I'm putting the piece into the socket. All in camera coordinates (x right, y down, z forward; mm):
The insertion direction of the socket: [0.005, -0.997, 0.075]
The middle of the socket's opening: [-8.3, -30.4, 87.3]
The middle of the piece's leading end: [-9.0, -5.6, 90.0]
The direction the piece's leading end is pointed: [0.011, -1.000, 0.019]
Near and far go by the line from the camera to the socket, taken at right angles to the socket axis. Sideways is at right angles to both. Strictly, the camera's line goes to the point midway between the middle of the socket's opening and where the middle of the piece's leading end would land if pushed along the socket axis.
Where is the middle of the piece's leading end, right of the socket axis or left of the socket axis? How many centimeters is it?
0.0 cm
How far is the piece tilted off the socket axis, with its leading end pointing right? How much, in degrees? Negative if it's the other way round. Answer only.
0
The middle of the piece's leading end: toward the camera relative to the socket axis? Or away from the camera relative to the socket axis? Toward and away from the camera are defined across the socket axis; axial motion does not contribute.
Away
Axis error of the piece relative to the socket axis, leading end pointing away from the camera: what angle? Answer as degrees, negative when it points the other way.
-3
